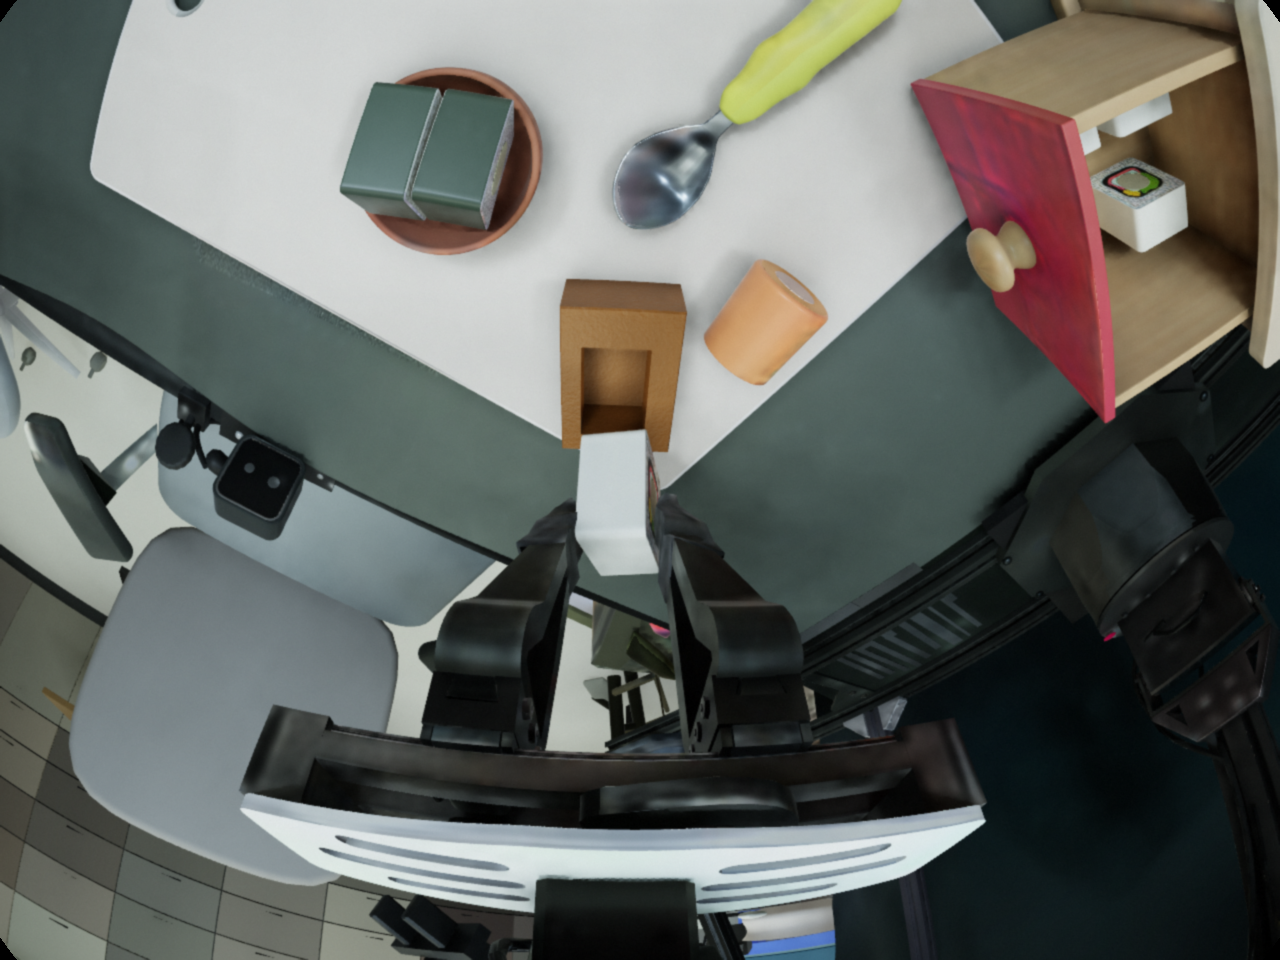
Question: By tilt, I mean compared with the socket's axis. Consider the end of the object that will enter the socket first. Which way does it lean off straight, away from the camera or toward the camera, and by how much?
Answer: Toward the camera, 17°
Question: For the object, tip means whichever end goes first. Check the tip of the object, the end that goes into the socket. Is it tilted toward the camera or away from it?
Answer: Toward the camera
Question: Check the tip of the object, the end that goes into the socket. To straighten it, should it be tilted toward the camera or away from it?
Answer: Away from it
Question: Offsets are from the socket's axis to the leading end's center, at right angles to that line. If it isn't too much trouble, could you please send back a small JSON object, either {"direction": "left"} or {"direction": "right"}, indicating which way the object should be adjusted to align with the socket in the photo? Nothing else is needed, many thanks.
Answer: {"direction": "left"}
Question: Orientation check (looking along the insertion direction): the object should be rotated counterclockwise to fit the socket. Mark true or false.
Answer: False
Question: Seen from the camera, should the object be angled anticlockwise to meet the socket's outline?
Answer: No
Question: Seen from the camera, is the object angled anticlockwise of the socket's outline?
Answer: Yes
